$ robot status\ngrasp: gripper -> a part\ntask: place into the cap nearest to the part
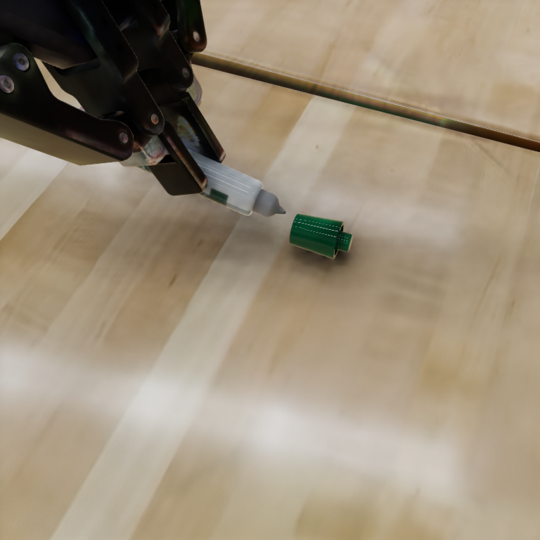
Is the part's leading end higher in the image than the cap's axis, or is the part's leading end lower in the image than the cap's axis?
higher
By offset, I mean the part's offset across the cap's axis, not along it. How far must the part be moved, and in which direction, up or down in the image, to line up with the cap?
6.1 mm down
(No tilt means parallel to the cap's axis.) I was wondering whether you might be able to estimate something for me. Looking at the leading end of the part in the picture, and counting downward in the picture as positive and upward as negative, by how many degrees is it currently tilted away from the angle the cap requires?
+9°
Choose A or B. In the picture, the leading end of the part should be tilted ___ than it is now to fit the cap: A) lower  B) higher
B
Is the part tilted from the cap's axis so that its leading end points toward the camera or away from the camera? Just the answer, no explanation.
away
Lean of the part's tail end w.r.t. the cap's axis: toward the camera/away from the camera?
toward
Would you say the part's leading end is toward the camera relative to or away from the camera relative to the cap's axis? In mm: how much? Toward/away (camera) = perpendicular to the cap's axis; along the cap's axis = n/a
Unclear from this view: somewhere between 9.0 mm toward and 2.0 mm away. I'd look again from closer, or from another side.
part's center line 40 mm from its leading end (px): [208, 178]
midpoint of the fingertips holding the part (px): [199, 176]
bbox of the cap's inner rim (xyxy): [289, 214, 298, 242]
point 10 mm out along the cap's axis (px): [274, 223]
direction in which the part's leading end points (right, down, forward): [0.91, 0.41, -0.01]
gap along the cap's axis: 5.8 mm
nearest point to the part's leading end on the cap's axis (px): [282, 225]
